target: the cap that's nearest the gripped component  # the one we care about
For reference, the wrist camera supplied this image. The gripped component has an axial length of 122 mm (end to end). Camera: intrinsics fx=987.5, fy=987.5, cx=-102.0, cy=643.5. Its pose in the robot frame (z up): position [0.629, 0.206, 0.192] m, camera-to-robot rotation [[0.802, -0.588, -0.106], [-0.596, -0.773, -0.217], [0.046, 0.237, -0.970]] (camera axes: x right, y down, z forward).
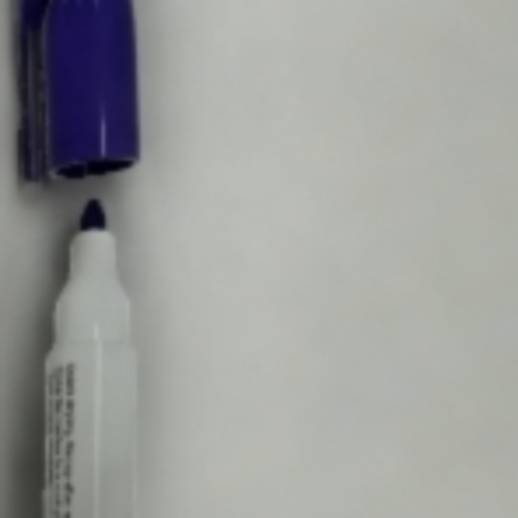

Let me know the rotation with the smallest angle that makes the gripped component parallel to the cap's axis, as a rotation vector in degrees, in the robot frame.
[18, -11, 8]
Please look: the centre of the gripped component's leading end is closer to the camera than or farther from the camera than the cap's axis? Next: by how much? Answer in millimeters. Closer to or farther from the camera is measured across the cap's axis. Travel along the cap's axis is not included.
Unclear from this view: probably between 4 mm closer and 9 mm farther. A closer look or another angle would help.
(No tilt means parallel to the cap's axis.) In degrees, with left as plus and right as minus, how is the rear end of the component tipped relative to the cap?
+2.7°
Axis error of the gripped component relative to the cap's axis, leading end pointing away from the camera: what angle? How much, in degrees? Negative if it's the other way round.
22.0
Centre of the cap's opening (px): (94, 168)
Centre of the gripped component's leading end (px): (93, 199)
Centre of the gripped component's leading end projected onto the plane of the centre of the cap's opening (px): (92, 168)
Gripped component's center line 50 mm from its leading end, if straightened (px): (104, 488)
